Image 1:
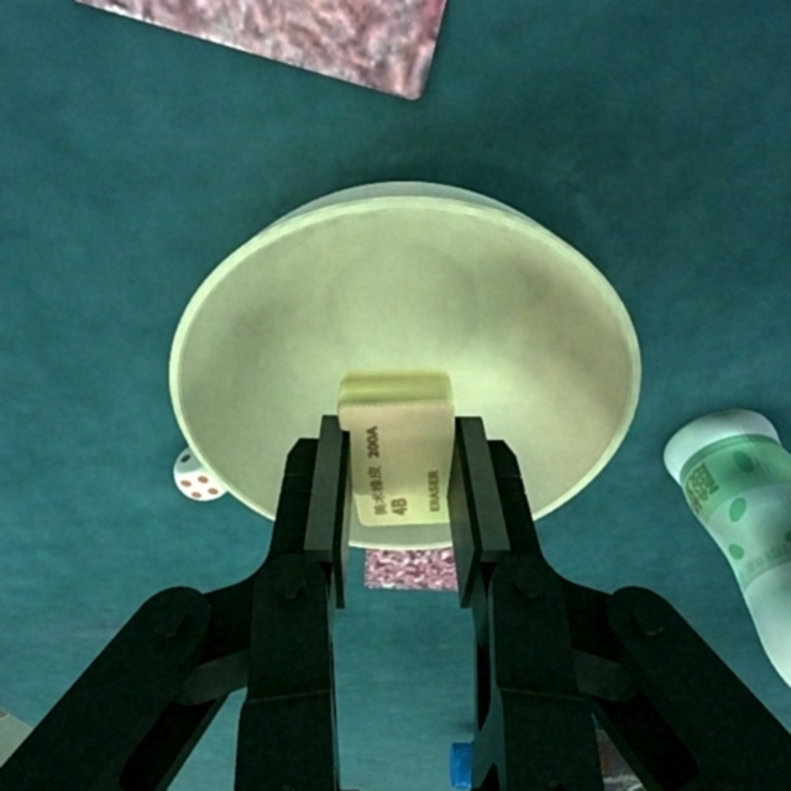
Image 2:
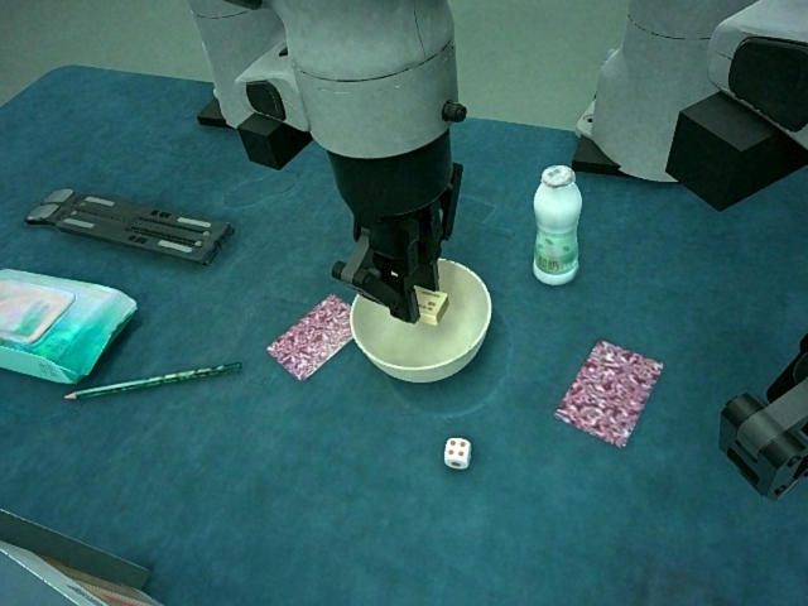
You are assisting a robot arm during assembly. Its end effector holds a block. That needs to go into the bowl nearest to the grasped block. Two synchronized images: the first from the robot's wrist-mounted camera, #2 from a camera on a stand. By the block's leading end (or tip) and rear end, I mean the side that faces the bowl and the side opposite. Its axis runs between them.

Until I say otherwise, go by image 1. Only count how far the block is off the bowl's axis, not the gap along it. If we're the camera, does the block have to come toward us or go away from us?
toward us
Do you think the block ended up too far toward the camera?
No
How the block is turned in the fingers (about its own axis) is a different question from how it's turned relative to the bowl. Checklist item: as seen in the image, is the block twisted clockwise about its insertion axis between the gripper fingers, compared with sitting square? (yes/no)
No
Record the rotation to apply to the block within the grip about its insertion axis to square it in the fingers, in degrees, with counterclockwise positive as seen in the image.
-6°
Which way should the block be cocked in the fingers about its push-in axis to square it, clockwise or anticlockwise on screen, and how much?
clockwise, 6°
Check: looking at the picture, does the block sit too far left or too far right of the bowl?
Too far left
